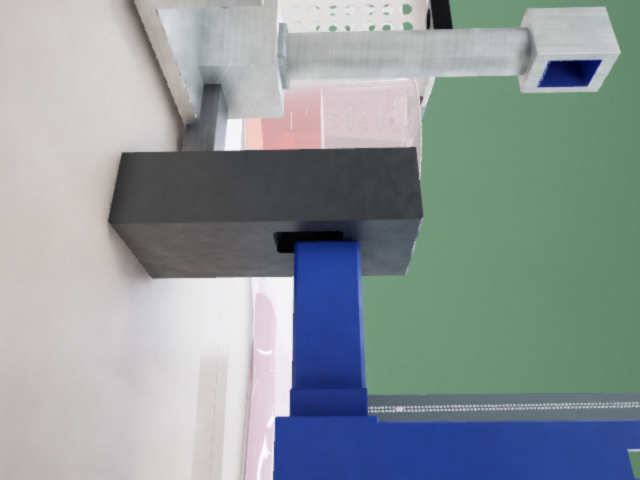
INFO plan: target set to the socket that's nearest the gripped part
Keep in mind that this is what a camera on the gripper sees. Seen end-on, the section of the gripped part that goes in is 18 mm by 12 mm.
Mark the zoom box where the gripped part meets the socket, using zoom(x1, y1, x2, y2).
zoom(150, 180, 440, 470)
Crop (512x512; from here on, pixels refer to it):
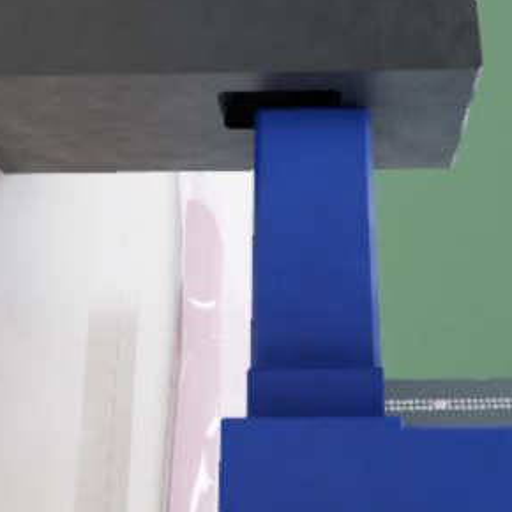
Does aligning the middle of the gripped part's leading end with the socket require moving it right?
No
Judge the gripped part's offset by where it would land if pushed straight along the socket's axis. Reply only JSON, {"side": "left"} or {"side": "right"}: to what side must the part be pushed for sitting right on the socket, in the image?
{"side": "left"}
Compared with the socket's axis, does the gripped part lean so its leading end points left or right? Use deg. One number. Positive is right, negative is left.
0
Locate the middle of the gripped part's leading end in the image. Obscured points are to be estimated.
[313, 121]
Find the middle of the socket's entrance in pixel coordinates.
[280, 110]
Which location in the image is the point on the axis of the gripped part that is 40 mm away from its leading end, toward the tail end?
[316, 374]
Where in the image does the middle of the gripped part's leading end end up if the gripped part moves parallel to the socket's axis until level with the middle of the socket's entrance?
[313, 114]
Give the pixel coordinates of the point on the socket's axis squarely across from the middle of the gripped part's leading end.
[280, 116]
